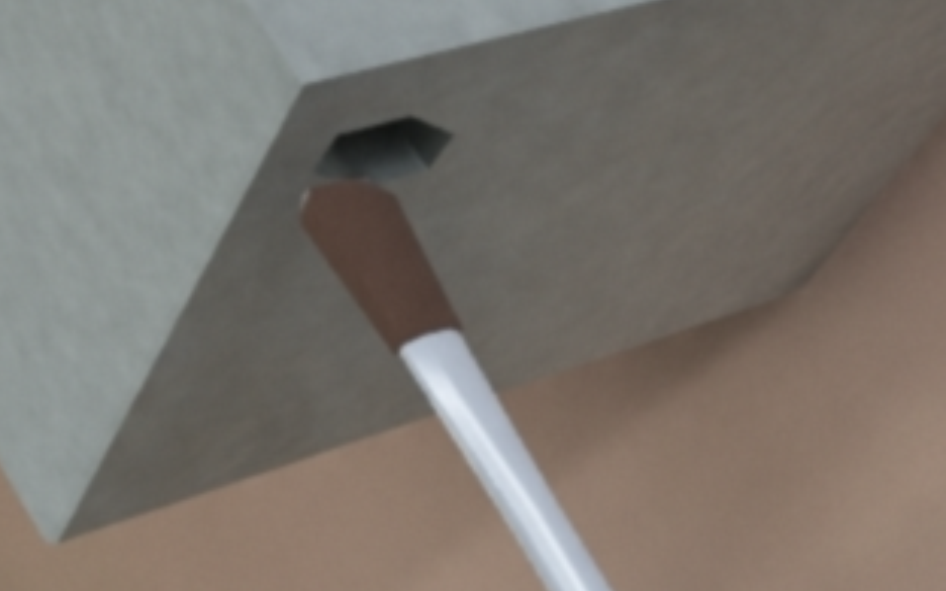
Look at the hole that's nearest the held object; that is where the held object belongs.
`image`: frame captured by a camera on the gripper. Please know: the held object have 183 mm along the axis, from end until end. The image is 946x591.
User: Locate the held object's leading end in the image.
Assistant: (334, 187)

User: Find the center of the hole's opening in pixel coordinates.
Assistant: (384, 152)

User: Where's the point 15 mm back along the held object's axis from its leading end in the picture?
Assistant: (476, 419)

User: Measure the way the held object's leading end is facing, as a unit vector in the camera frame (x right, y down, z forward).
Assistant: [-0.51, -0.84, 0.20]

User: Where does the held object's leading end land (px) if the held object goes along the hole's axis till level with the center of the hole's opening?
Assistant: (294, 126)

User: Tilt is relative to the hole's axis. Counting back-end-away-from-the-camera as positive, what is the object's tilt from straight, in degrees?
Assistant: 5 degrees

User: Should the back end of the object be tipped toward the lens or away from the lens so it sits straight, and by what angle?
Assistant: Toward the lens, 5°

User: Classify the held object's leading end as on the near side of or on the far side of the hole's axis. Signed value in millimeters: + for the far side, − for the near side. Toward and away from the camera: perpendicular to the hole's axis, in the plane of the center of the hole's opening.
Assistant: -9.5

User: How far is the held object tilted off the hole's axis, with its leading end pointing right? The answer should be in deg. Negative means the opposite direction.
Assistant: +2

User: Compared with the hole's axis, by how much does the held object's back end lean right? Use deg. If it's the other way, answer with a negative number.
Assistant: -2
